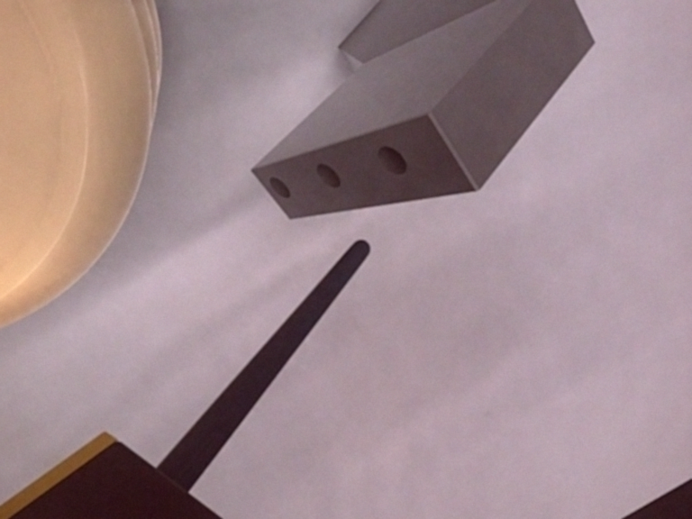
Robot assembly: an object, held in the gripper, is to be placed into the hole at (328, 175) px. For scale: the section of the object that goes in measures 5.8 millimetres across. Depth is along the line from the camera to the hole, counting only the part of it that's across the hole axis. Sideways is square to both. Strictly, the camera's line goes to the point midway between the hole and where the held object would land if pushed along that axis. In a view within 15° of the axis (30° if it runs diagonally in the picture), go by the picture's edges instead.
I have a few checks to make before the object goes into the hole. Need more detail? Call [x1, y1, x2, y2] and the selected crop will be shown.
[200, 140, 450, 390]
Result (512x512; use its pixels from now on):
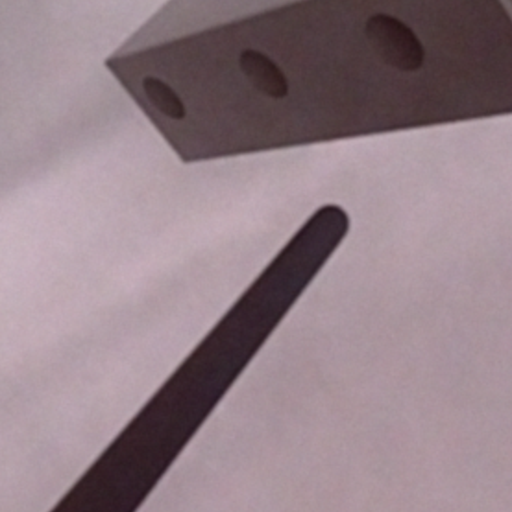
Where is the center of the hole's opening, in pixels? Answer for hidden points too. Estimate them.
(263, 74)
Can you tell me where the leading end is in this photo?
(340, 211)
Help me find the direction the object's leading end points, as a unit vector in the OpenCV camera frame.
[0.54, -0.65, 0.54]
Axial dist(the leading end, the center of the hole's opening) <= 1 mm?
yes
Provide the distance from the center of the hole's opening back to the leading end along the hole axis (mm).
0.6
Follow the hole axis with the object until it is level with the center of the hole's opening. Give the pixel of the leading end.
(343, 208)
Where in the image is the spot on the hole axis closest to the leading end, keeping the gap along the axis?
(260, 77)
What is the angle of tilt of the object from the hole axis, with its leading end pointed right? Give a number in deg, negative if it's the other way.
-1
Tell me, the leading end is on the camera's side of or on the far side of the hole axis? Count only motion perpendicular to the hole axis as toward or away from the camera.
far side
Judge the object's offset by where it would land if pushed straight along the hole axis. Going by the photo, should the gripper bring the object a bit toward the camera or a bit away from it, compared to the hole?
A bit toward the camera, 10.0 mm.
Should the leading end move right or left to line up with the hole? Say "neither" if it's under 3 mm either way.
left
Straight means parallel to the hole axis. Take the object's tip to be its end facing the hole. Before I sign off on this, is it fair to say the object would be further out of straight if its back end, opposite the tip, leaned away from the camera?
No
